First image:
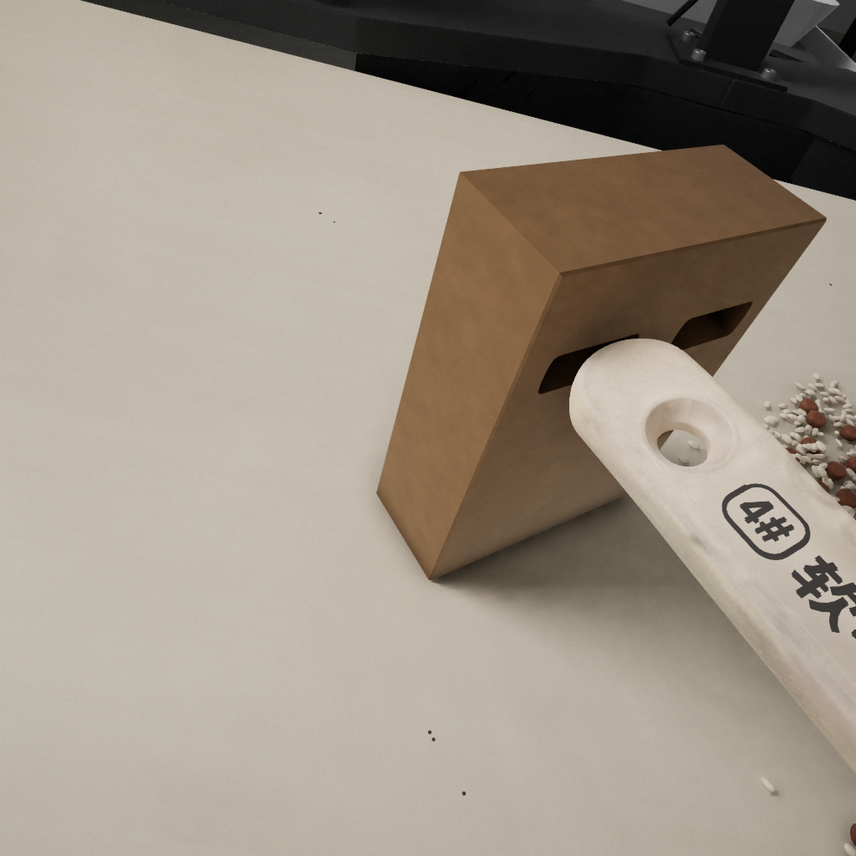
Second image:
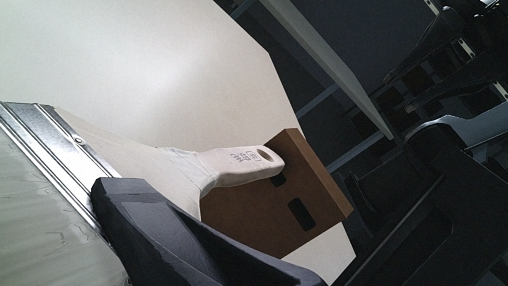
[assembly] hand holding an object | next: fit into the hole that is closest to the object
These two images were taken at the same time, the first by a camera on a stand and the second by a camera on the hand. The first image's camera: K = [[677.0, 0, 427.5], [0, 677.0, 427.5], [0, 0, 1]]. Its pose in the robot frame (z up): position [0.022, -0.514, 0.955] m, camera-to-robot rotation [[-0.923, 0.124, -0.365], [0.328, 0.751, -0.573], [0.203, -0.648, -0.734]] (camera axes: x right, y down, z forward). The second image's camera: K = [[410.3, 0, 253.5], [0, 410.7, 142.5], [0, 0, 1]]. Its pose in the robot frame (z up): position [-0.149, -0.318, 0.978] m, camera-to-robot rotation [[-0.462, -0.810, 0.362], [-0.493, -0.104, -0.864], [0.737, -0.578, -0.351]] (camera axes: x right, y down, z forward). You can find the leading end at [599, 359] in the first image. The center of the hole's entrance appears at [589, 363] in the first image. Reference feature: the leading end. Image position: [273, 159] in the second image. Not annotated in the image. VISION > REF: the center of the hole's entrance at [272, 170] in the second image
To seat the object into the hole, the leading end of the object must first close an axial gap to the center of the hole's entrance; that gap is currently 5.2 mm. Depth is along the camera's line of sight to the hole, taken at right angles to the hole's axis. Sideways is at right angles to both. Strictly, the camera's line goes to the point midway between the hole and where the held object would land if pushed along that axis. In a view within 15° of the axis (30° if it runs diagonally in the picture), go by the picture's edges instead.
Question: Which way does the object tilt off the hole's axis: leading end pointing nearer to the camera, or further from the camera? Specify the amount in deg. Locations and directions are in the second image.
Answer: Further, 0.3 degrees
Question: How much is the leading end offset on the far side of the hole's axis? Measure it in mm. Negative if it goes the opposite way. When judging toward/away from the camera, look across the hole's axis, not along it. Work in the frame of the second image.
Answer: -5
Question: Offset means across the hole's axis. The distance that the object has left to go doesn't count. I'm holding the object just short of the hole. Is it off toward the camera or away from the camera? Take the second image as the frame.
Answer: It's off toward the camera.
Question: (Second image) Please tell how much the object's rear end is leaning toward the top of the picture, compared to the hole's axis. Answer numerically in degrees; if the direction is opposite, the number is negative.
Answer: +1.1
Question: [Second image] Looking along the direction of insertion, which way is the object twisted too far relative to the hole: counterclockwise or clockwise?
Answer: counterclockwise
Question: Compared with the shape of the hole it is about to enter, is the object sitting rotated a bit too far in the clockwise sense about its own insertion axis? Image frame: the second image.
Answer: No
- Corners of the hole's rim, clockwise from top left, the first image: [552, 357], [643, 331], [621, 369], [534, 396]
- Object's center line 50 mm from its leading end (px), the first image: [800, 574]
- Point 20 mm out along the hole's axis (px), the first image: [653, 433]
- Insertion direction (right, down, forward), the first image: [-0.50, -0.71, 0.49]
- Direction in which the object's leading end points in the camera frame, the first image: [-0.49, -0.71, 0.51]
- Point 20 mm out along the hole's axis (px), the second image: [262, 174]
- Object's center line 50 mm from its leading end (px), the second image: [245, 164]
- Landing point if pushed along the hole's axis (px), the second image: [275, 158]
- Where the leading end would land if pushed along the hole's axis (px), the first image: [582, 341]
